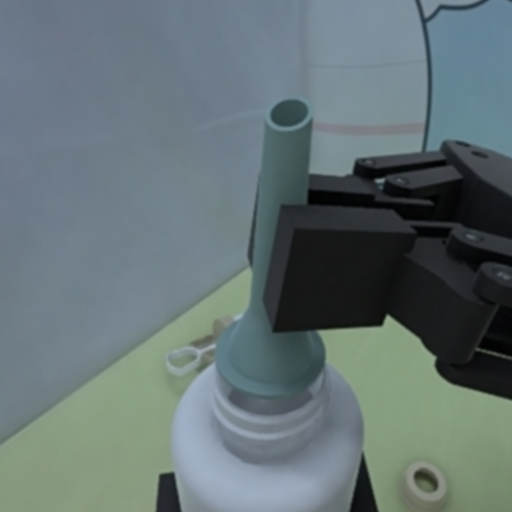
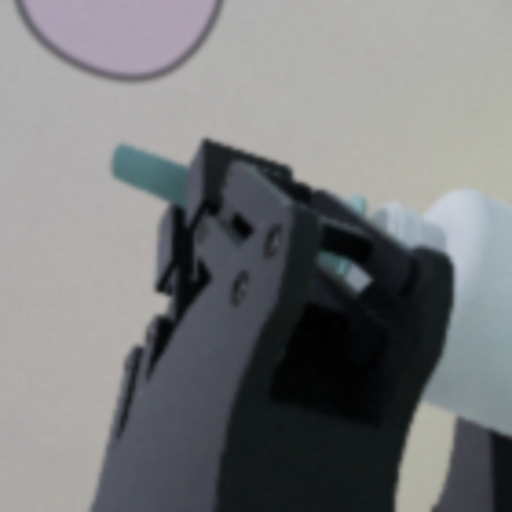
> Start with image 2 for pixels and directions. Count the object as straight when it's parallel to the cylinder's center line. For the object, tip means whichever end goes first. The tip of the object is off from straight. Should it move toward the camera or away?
toward
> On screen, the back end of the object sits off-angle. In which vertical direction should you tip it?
Up
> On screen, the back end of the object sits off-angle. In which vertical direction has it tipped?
Down
